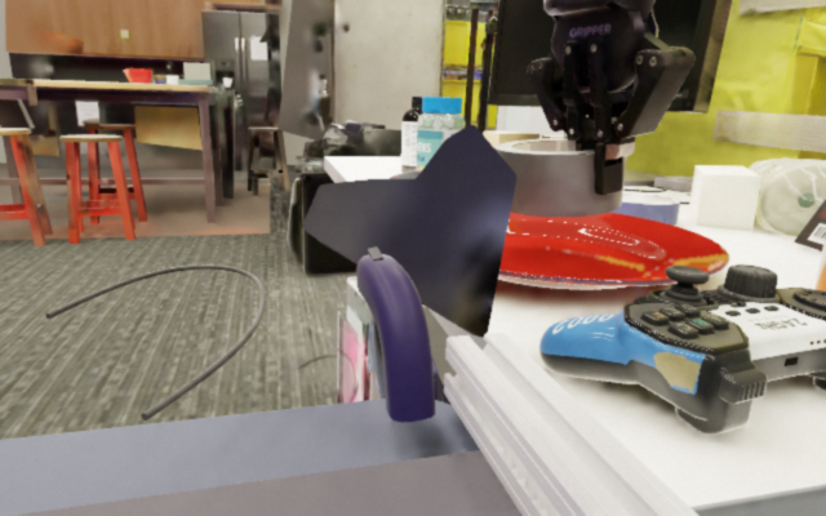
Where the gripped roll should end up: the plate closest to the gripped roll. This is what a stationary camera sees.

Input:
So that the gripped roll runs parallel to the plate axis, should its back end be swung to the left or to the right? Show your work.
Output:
Leading end at (556, 202)
30 mm back along its center line: (557, 166)
If it were straight, that would be at (560, 165)
The difference has a component of 2.4 px to the left
At about 1.26 px/mm, that's 2.4 / 1.26 = 1.9 mm
Its back end leans asin(1.9 / 30) = 4° that way, so its leading end points to the right
Final answer: Right

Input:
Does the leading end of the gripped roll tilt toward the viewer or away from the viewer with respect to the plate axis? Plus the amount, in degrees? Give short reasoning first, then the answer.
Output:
If it were straight, the gripped roll would be seen about 81° from end-on
It's seen about 77° from end-on
Its back end leans 81 - 77 = 4° toward the viewer, so its leading end points away from the viewer
Final answer: 4° away

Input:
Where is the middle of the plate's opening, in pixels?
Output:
(552, 232)

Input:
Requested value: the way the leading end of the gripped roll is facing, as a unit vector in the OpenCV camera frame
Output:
[0.05, 0.95, 0.31]

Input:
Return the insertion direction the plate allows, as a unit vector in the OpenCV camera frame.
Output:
[-0.03, 0.96, 0.27]

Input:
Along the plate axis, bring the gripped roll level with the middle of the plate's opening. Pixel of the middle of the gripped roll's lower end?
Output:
(553, 230)

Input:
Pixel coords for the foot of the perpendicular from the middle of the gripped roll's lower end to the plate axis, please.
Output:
(555, 204)
